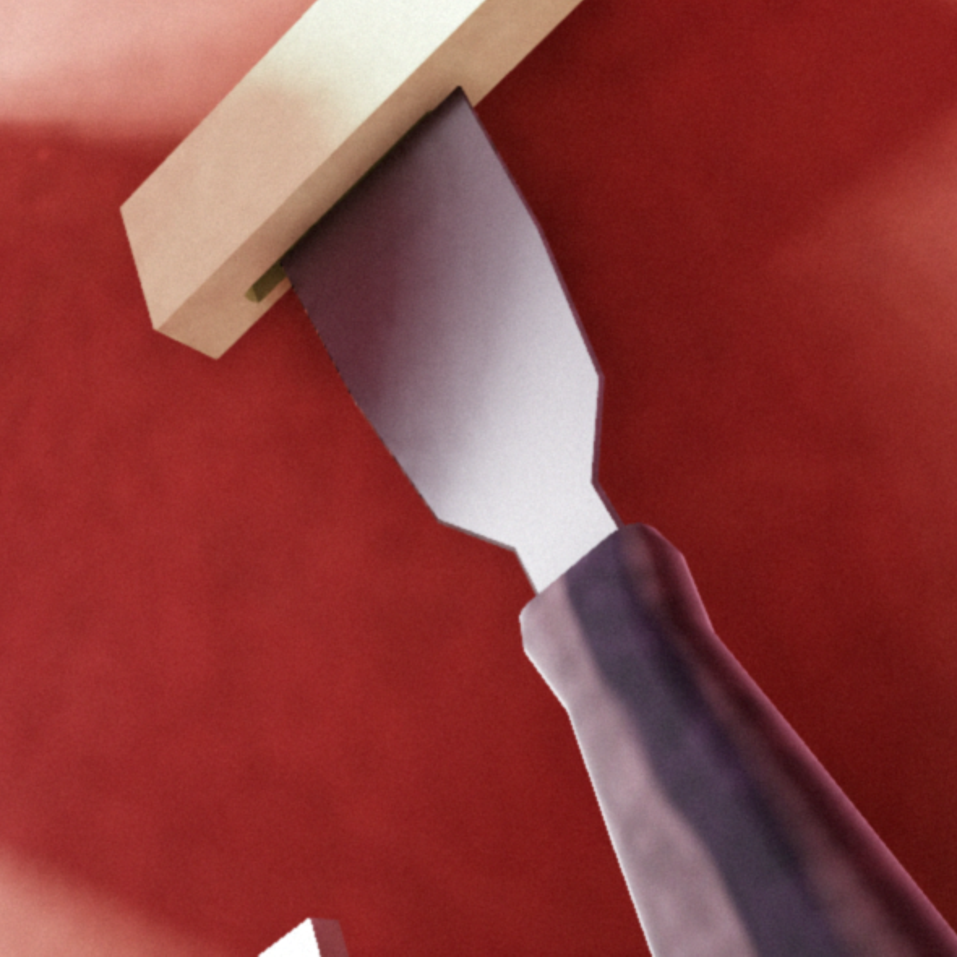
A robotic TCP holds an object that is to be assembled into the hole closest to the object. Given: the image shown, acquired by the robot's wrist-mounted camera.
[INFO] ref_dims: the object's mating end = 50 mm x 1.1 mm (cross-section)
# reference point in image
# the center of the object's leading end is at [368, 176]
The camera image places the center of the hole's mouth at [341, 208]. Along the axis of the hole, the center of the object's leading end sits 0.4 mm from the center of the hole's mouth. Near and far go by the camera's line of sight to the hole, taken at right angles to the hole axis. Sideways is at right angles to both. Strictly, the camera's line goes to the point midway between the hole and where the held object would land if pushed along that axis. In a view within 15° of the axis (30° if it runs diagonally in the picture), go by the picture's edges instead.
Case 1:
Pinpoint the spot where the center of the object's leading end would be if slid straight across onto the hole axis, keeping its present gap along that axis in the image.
[342, 210]
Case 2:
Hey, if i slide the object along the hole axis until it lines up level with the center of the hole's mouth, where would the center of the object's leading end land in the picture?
[367, 175]
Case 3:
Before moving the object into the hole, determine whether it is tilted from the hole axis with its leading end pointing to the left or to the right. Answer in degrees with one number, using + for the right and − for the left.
+0.5
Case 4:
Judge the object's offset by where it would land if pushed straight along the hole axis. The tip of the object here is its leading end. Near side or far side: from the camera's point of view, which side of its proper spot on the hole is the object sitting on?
Near side
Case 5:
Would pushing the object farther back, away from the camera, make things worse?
No
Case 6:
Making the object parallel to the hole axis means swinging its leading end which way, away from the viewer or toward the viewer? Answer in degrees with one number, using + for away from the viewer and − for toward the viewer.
+0.5
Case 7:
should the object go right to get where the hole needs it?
no
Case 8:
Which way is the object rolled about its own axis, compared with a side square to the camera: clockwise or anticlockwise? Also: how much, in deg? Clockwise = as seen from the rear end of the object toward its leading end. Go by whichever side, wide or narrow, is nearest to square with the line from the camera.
Anticlockwise, 20.6 degrees
